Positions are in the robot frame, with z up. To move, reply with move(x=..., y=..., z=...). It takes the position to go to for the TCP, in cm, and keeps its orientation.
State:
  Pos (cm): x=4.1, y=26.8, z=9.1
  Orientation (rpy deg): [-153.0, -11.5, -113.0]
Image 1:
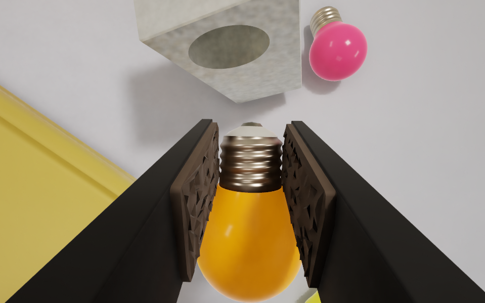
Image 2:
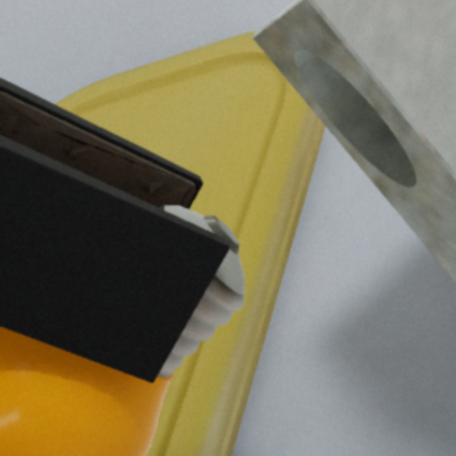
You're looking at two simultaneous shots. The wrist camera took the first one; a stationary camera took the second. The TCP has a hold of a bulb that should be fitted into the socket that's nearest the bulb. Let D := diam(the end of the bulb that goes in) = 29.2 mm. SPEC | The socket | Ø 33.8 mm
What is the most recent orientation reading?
[-153.0, -11.5, -113.0]

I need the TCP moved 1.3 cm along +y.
move(x=4.1, y=28.1, z=9.1)
